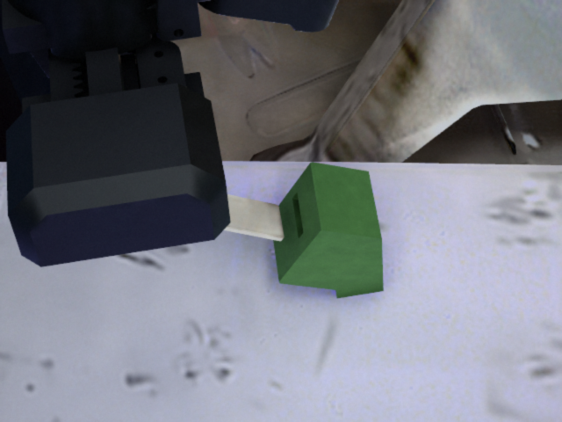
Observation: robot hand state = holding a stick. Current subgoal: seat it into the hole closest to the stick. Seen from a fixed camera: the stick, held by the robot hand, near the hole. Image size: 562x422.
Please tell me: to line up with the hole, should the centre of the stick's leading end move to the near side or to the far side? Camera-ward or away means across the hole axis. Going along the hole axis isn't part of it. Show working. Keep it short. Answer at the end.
Leading end at [280, 223], hole at [297, 215]
Gap along the axis ≈ 5.7 mm
Pushed straight in, it lands at [293, 224]
Its miss has a component of 3.1 px to the far side
Scale that way ≈ 1.0 px/mm
Offset = 3.1 / 1.0 = 3.1 mm
So: Near side

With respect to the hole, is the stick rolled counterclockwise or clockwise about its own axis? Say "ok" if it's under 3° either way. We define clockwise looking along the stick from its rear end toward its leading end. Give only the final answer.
Counterclockwise

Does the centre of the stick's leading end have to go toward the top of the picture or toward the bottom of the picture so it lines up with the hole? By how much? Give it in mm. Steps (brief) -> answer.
Leading end at [280, 223], hole at [297, 215]
Gap along the axis ≈ 5.7 mm
Pushed straight in, it lands at [293, 224]
Its miss has a component of 10.2 px toward the bottom of the picture
Scale that way ≈ 2.43 px/mm
Offset = 10.2 / 2.43 = 4.2 mm
So: Up, 4.2 mm

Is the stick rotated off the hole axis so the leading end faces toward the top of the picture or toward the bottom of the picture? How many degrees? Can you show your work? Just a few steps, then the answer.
Leading end at [280, 223]
20 mm back along its center line: [236, 214]
If it were straight, that would be at [235, 216]
The difference has a component of 2.6 px toward the top of the picture
At about 2.48 px/mm, that's 2.6 / 2.48 = 1.0 mm
Its rear end leans asin(1.0 / 20) = 3° that way, so its leading end points toward the bottom of the picture
So: Down, 3°

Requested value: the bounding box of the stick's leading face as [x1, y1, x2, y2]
[276, 204, 285, 242]
